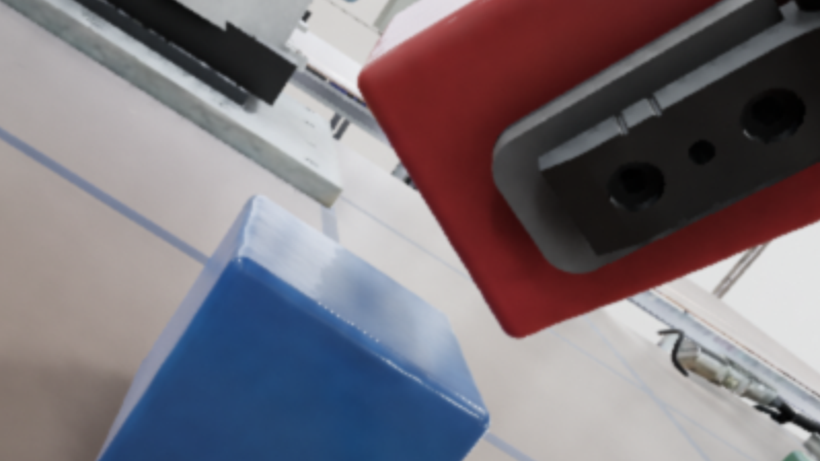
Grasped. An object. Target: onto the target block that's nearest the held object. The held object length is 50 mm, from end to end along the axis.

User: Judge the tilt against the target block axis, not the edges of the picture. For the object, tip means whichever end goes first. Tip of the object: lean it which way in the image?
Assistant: Right
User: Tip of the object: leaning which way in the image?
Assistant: Left
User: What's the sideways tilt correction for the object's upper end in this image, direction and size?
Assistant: Left, 27°
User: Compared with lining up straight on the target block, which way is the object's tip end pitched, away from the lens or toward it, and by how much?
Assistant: Away from the lens, 8°
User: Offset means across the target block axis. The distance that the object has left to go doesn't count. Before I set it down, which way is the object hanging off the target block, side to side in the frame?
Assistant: Left
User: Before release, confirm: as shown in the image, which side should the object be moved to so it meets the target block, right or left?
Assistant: Right
